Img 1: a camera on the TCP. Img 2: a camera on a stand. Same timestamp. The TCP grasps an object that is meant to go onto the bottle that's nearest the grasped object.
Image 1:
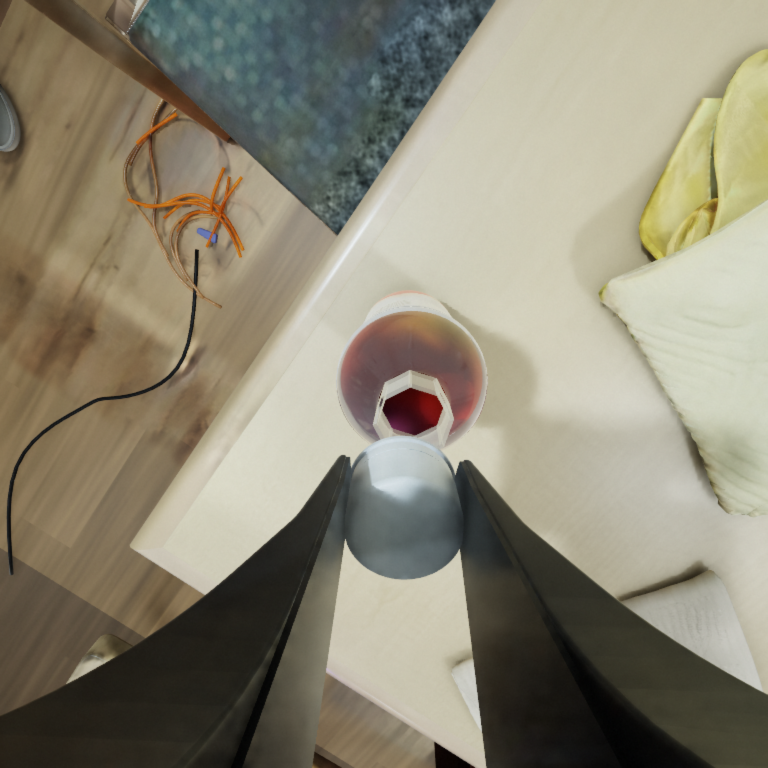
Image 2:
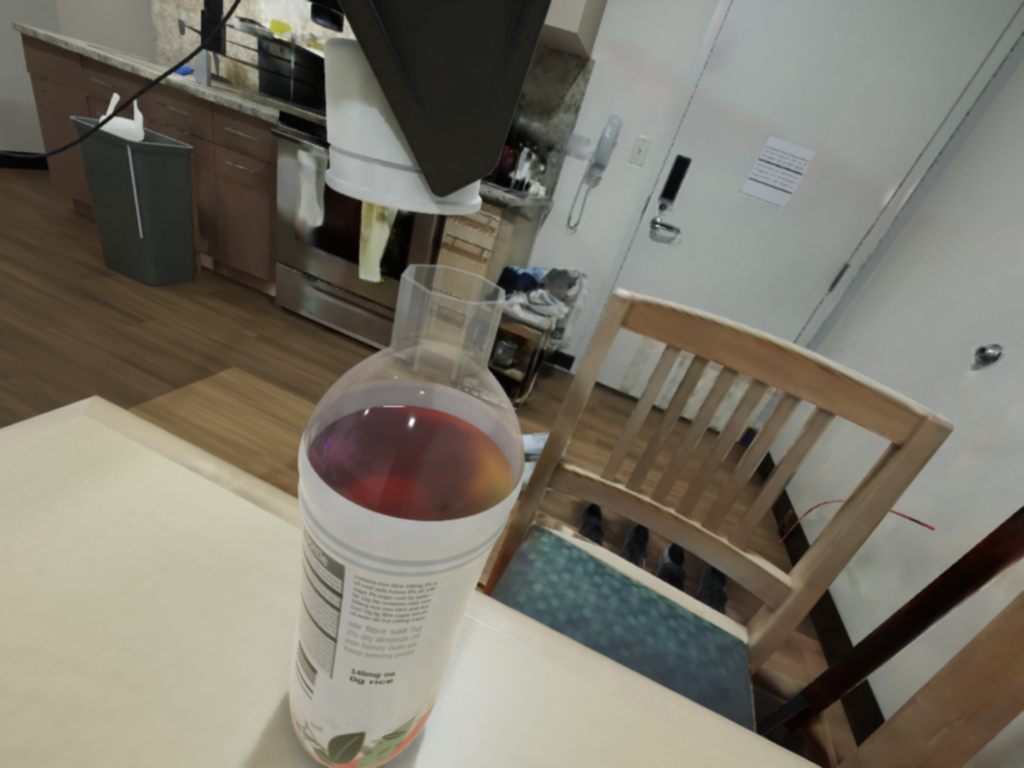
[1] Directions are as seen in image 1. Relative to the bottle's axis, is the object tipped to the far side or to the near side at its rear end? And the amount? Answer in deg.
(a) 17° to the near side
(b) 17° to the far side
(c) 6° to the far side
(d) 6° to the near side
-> c

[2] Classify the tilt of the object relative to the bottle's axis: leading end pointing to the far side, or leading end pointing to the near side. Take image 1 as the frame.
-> near side

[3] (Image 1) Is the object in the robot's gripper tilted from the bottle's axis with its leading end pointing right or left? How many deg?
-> 1° left

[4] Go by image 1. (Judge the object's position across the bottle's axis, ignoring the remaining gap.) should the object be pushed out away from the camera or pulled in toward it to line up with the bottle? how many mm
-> pulled in toward the camera, 14.1 mm

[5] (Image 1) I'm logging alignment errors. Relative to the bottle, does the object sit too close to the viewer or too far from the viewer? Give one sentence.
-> It sits too far from the viewer.
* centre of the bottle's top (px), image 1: x=413, y=422
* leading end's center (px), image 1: x=401, y=484
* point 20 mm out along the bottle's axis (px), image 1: x=413, y=443
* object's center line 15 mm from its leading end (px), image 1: x=402, y=513
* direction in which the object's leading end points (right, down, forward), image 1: [0.02, -0.33, 0.94]
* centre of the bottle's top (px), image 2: x=457, y=282
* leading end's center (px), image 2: x=406, y=194
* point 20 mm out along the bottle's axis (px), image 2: x=477, y=195
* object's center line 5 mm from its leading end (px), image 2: x=408, y=168
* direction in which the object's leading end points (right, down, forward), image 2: [-0.19, 0.83, 0.53]
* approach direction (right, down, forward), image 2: [-0.28, 0.84, 0.47]
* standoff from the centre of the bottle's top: 16.0 mm
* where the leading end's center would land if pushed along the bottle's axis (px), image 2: x=395, y=266
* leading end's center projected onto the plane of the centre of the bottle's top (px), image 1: x=402, y=463

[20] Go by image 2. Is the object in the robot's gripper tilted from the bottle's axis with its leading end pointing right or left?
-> right

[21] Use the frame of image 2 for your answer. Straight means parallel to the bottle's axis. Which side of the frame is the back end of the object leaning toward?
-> Left
